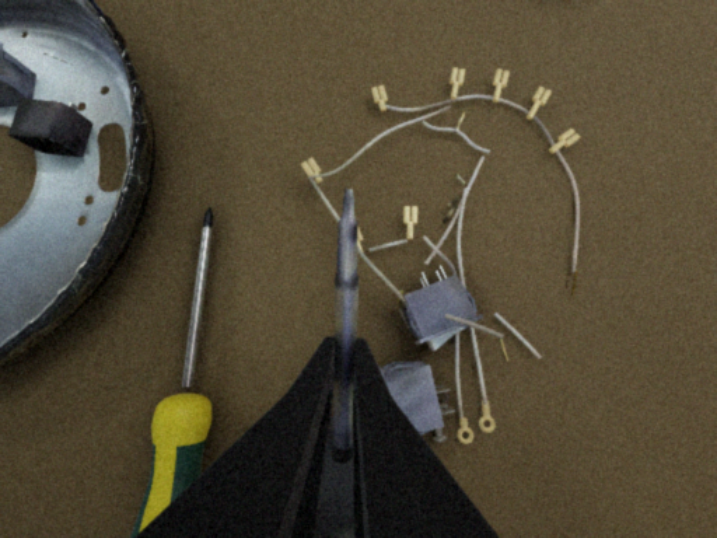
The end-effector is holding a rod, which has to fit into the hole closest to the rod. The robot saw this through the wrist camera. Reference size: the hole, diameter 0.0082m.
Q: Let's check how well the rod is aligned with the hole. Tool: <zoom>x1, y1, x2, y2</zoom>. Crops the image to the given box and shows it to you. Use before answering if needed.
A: <zoom>270, 360, 420, 510</zoom>
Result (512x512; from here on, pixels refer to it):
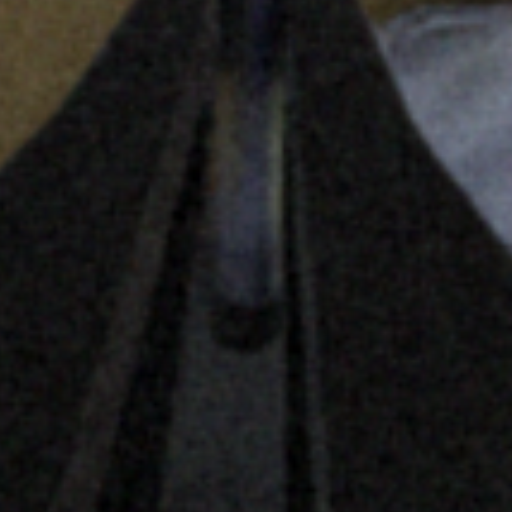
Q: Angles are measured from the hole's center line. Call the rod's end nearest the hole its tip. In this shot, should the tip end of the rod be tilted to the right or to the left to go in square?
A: It should be tilted to the right.
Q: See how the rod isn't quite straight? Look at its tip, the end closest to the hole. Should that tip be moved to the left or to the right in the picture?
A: Right
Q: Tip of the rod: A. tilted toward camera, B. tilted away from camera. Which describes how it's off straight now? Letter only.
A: B
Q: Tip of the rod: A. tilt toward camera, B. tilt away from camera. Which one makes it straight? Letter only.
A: A
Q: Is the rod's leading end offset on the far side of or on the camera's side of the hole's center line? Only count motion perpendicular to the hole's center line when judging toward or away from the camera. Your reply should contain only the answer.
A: far side
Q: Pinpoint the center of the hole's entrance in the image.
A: (246, 317)
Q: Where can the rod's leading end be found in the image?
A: (248, 281)
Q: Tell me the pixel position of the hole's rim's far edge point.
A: (242, 284)
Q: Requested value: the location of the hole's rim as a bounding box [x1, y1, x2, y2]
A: [208, 284, 283, 352]
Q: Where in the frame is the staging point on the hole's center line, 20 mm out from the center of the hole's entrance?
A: (228, 178)
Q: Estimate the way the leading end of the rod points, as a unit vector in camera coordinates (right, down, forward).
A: [-0.03, 0.91, 0.41]
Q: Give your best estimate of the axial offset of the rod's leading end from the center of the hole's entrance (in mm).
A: 2.0
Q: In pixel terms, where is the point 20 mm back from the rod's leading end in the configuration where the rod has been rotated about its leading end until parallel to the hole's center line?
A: (231, 142)
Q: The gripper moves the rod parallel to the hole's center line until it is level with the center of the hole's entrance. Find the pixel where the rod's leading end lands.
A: (250, 294)
